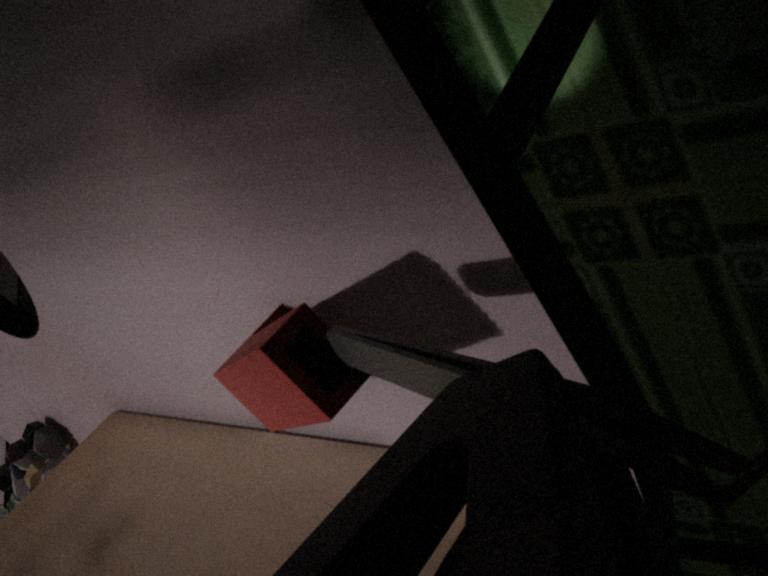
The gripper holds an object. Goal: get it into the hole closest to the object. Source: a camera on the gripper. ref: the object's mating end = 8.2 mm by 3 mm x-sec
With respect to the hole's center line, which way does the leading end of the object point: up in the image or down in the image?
up

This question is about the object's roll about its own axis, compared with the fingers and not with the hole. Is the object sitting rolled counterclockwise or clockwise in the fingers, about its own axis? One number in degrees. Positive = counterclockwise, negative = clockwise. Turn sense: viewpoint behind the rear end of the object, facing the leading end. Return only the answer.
-11

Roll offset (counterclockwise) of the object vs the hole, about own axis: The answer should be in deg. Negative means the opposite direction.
-9

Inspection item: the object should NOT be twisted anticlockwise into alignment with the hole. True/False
False

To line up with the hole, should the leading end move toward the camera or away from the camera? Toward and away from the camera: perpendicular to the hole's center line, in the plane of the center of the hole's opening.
toward

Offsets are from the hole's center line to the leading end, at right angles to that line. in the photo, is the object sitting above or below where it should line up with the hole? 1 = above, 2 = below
1

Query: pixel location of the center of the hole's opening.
(318, 361)

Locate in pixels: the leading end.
(336, 343)

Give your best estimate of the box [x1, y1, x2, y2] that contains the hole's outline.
[288, 331, 347, 391]

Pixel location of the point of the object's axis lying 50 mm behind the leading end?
(474, 389)

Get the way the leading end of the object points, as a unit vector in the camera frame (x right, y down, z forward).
[-0.44, -0.07, 0.90]

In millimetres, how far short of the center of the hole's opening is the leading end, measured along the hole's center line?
3.3 mm

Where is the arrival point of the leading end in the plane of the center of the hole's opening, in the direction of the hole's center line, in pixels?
(330, 345)
